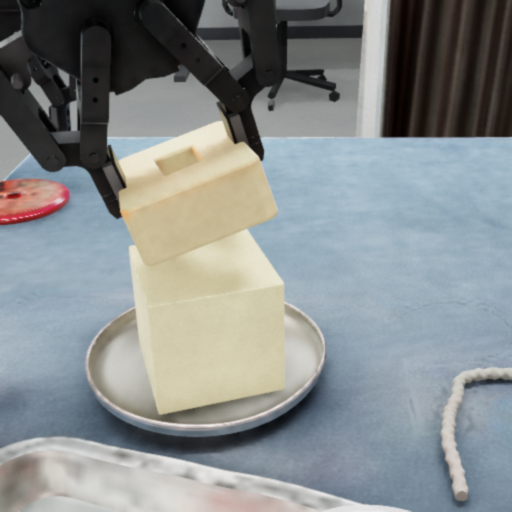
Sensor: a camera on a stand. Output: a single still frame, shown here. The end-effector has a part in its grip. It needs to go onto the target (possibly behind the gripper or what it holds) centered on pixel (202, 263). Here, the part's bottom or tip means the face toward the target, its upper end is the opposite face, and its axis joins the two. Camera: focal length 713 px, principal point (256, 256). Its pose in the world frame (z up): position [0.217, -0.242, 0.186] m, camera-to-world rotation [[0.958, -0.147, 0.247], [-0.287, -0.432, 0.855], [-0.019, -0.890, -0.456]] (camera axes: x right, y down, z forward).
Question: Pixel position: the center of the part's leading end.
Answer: (199, 211)

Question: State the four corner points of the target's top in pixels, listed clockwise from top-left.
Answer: (127, 245), (247, 227), (285, 283), (146, 306)

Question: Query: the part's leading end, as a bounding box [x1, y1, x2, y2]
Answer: [136, 165, 281, 271]

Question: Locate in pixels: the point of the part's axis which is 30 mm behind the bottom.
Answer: (178, 159)

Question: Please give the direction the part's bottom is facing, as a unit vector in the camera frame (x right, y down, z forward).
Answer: [0.33, 0.86, 0.40]

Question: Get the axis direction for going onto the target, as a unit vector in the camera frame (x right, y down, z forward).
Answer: [0.02, 0.89, 0.46]

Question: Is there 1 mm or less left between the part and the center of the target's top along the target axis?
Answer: No

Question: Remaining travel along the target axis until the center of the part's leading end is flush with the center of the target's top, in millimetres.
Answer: 27 mm

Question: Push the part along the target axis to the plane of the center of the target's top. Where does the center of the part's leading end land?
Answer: (202, 256)

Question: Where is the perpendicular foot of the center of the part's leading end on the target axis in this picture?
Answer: (199, 217)

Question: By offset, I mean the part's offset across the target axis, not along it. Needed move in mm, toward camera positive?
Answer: 8 mm

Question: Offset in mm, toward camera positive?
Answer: -8 mm

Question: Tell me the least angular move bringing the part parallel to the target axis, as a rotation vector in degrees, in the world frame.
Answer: [7, 17, 0]

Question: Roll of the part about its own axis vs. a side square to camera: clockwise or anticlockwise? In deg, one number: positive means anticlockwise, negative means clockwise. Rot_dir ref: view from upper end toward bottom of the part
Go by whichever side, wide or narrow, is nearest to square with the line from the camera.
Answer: 0

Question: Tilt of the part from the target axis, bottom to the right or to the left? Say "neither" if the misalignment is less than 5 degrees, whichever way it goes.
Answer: Right

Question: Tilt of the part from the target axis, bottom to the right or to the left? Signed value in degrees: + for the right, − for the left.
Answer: 18

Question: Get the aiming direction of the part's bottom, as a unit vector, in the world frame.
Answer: [0.28, -0.13, -0.95]

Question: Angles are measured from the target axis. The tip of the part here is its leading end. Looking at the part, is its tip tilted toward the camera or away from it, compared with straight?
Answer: toward

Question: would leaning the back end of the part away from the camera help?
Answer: no

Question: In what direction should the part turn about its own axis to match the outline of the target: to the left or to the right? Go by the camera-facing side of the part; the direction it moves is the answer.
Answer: Right

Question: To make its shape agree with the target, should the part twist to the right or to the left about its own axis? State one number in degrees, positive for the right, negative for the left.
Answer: 4

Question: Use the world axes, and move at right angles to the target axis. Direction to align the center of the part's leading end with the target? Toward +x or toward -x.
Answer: -x
